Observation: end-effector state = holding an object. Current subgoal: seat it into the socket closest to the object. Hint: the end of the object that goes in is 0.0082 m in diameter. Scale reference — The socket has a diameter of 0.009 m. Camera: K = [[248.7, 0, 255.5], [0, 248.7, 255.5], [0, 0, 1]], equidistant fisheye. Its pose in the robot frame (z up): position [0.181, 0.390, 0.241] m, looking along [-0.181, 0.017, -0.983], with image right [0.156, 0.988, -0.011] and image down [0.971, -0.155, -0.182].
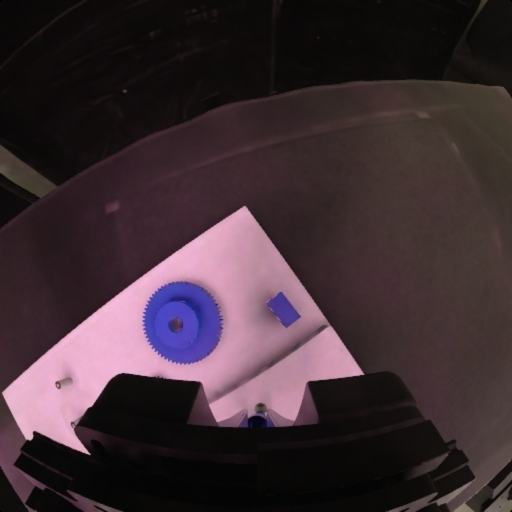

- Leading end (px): (260, 416)
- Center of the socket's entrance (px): (260, 408)
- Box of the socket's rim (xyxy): [254, 403, 266, 414]
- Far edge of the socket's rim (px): (260, 414)
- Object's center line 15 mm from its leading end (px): (258, 421)
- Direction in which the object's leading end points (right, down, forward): [0.09, 0.42, 0.90]
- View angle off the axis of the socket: 25 degrees
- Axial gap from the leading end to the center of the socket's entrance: 8.4 mm
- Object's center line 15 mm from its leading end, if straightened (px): (260, 426)
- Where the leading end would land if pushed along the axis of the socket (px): (259, 411)
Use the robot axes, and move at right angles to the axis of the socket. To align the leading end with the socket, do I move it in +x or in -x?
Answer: -x
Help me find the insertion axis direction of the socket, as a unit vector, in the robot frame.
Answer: [0.00, 0.00, -1.00]
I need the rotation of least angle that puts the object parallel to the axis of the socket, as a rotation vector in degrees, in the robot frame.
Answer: [-2, 15, 0]
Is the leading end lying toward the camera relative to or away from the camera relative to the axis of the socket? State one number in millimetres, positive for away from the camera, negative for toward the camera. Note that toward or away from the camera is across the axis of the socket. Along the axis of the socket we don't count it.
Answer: 2.4
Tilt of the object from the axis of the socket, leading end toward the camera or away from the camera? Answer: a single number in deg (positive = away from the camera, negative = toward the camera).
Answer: 15
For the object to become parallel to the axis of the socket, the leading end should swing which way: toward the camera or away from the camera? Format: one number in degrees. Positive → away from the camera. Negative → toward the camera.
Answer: -15
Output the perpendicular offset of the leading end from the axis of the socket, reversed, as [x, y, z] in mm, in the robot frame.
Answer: [-2.3, 0.9, 0.0]
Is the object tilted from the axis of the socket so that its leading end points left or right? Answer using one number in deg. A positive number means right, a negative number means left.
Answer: 4
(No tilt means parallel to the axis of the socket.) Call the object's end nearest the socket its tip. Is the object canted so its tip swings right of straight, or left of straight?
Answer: Right
